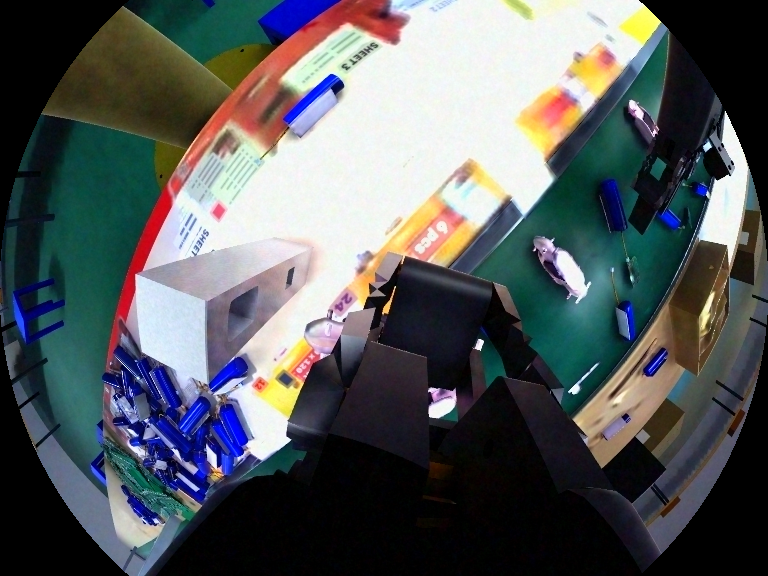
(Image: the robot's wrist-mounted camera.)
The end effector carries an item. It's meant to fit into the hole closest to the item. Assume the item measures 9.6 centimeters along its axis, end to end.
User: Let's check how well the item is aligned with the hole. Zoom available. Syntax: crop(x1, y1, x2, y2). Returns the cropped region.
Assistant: crop(210, 230, 400, 420)
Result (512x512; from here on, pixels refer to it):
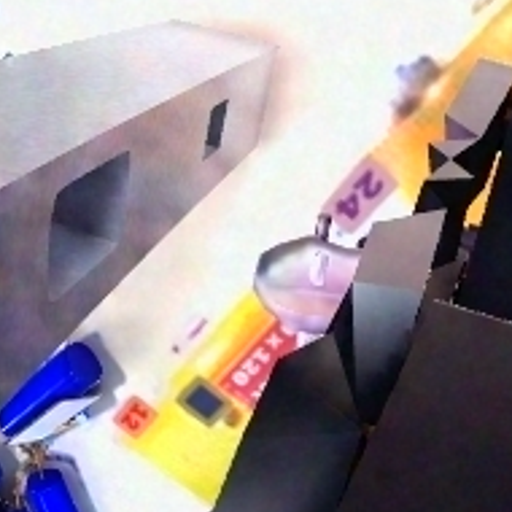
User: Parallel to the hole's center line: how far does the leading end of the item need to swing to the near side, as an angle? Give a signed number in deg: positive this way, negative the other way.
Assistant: -7
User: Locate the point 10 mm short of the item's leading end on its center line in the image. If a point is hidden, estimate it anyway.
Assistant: x=309, y=282
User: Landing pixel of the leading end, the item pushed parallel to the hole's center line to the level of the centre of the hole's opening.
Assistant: x=103, y=225
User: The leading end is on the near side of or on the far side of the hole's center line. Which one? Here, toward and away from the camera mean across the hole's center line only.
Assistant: Far side
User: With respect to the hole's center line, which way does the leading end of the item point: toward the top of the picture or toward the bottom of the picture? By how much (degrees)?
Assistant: 4° down
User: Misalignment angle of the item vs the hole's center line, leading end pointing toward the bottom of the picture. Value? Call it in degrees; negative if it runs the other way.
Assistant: 4
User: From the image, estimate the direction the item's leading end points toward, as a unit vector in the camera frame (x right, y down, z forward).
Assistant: [-0.95, -0.21, -0.21]
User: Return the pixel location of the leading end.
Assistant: x=256, y=270
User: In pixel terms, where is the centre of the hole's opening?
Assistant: x=91, y=221
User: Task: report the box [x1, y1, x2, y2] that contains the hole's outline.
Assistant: [46, 144, 133, 312]
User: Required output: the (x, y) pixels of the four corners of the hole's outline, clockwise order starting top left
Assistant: x=51, y=194, x=133, y=144, x=122, y=242, x=46, y=312
